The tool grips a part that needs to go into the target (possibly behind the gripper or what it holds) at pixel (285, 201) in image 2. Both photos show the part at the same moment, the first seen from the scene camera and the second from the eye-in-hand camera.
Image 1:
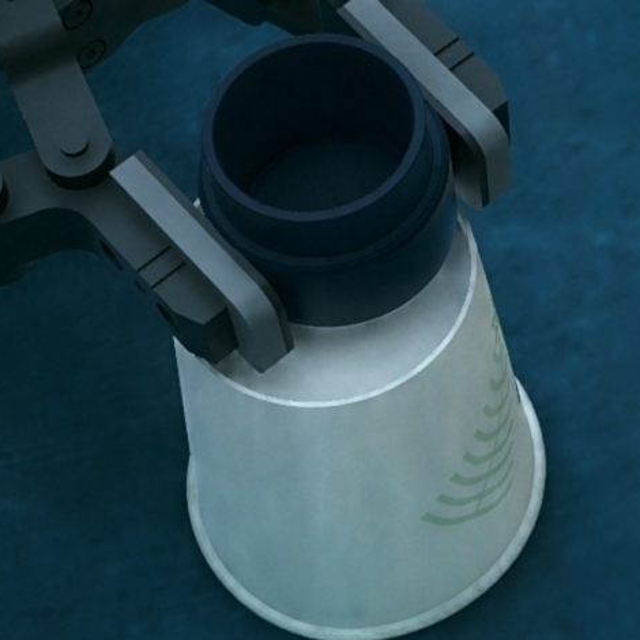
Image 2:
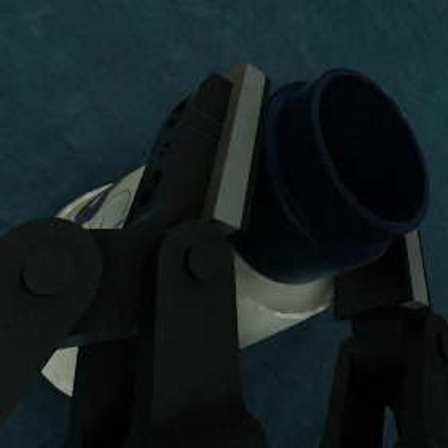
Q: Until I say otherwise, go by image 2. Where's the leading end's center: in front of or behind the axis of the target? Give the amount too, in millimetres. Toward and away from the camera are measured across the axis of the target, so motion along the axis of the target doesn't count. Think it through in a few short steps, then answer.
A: Image 2: leading end at (280, 193), target at (285, 201)
Image 1: leading end at (336, 226), target at (320, 267)
Let g be the gap along the axis, d the offset away from image 2's camera, and s the offset downward in image 2
s ≈ -2.3 mm
In image 2 it looks -0.3 mm out along the axis: 0.71 g + 0.71 d + 0.01 s = -0.3
In image 1 it looks 6.3 mm out along the axis: 0.51 g - 0.8 d + 0.3 s = 6.3
Solving: g = 5.1 mm, d = -5.5 mm
Answer: in front, 5.5 mm
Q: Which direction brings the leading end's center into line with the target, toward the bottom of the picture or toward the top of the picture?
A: down
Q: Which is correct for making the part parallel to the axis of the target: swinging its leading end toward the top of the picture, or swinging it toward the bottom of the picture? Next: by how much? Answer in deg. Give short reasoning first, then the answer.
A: Leading end at (280, 193)
30 mm back along its center line: (372, 144)
If it were straight, that would be at (371, 142)
The difference has a component of 2.4 px toward the bottom of the picture
At about 4.94 px/mm, that's 2.4 / 4.94 = 0.5 mm
Its rear end leans asin(0.5 / 30) = 1° that way, so its leading end points toward the top of the picture
Answer: down, 1°
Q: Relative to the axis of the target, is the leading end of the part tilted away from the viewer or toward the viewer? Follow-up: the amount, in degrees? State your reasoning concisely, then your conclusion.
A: If it were straight, the part would be seen about 45° from end-on
It's seen about 45° from end-on
Its rear end leans 45 - 45 = 0°
Answer: 0°
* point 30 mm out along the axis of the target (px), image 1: (300, 174)
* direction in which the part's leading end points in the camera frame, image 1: [0.14, 0.48, 0.86]
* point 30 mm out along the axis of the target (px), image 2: (370, 155)
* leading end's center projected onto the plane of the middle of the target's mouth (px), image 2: (267, 200)
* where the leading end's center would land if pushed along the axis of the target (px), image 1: (339, 241)
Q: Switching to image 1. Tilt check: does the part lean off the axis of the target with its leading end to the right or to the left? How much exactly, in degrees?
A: right, 1°
